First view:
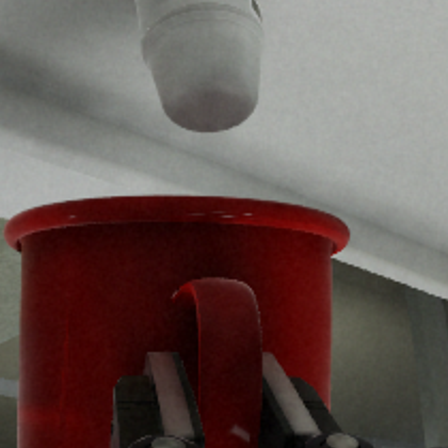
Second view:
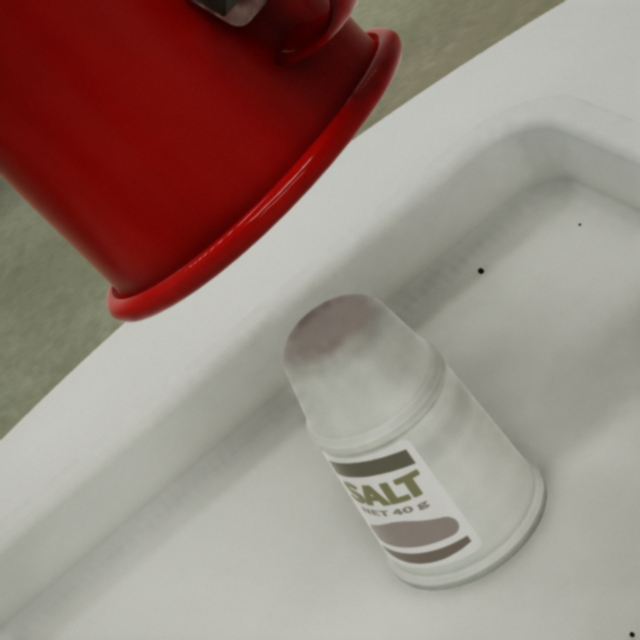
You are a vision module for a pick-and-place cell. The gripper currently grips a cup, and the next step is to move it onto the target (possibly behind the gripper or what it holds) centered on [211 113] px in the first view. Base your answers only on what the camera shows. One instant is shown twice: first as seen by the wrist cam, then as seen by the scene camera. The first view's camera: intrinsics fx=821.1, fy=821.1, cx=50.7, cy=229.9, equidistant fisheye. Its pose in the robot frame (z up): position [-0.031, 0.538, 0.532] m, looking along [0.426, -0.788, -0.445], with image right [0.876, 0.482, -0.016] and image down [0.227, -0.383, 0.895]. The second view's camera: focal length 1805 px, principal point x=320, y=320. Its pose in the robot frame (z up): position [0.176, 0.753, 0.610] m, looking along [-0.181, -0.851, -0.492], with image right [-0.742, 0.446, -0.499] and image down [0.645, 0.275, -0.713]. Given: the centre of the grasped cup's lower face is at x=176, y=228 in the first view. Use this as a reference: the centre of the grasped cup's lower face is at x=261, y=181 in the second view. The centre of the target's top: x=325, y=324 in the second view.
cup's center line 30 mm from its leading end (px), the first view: x=175, y=341
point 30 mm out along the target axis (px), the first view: x=220, y=205
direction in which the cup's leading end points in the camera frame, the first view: [0.03, -0.98, 0.17]
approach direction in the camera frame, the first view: [0.02, -0.90, 0.45]
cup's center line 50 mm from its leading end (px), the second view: x=106, y=25
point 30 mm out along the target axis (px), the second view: x=259, y=231
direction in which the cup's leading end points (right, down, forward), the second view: [0.68, 0.68, 0.27]
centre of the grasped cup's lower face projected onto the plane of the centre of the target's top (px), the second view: x=336, y=291
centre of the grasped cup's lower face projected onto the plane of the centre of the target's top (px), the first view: x=169, y=118
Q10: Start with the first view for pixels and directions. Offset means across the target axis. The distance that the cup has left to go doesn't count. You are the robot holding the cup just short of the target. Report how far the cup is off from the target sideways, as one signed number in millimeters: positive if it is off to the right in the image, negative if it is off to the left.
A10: -12.3 mm
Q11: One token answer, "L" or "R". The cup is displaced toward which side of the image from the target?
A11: L
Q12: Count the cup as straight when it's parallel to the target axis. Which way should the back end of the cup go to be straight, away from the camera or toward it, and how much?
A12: Toward the camera, 16 degrees.
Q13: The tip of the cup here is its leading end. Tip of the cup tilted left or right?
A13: Right
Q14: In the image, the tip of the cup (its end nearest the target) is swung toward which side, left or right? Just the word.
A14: right
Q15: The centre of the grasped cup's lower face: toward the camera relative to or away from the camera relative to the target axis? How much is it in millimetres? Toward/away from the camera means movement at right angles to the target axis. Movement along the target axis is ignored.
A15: away, 1.0 mm
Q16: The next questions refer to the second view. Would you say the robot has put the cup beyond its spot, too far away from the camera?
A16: Yes
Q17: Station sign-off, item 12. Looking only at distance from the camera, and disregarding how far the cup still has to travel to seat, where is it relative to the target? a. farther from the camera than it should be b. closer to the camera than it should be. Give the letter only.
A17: a
